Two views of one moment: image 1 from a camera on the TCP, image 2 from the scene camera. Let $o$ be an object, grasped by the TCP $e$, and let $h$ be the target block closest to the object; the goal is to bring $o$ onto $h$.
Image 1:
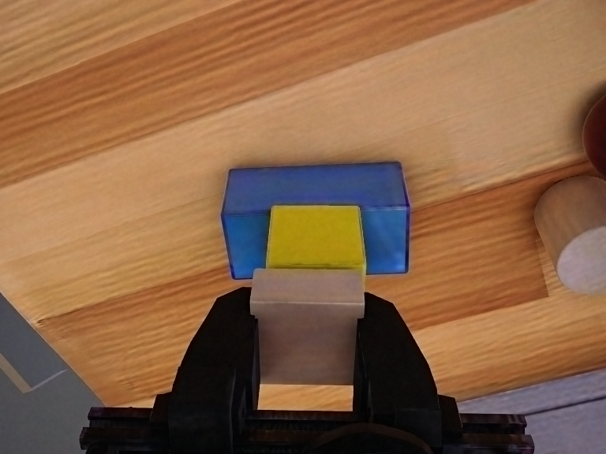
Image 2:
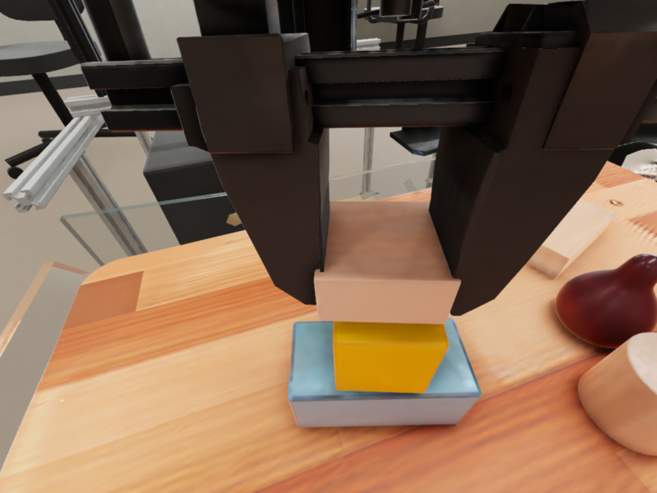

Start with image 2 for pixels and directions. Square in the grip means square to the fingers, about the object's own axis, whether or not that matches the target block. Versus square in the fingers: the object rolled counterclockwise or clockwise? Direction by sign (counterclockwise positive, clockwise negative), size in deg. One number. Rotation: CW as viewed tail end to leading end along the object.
0.0
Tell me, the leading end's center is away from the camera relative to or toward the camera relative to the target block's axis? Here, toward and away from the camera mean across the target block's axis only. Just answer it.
away
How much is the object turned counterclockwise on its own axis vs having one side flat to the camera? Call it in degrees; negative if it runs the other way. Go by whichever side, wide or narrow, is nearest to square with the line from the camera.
7.9
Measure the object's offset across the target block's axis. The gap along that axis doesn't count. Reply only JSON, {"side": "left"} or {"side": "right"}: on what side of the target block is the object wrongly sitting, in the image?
{"side": "left"}
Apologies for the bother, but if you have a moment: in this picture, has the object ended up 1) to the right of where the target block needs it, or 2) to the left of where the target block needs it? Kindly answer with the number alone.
2
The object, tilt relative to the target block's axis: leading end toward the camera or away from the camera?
toward
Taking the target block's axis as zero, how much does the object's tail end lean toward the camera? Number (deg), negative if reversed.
-2.4
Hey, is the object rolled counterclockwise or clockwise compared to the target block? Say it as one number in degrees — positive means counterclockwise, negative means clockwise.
-0.7
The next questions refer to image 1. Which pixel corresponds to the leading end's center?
(307, 310)
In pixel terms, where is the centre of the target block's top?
(316, 303)
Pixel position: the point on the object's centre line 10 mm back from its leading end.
(307, 334)
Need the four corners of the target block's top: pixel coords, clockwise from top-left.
(265, 264), (367, 264), (362, 339), (268, 339)
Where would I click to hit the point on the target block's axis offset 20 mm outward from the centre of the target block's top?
(315, 354)
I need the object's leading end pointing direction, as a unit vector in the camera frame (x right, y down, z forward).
[0.02, -0.56, 0.83]
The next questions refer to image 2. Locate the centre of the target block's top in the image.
(384, 295)
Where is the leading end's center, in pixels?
(376, 276)
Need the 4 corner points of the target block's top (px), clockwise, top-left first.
(335, 256), (426, 257), (451, 346), (331, 343)
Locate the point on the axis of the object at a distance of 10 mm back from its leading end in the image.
(379, 248)
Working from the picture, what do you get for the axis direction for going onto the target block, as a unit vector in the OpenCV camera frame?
[0.04, 0.73, 0.68]
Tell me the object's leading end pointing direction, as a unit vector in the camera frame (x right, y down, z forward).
[0.04, 0.76, 0.65]
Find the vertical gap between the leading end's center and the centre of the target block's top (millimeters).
5.1 mm
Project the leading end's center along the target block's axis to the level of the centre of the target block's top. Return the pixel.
(375, 288)
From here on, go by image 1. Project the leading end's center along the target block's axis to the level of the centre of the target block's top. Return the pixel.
(307, 297)
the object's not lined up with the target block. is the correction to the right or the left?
to the right
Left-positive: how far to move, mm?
-2.4 mm
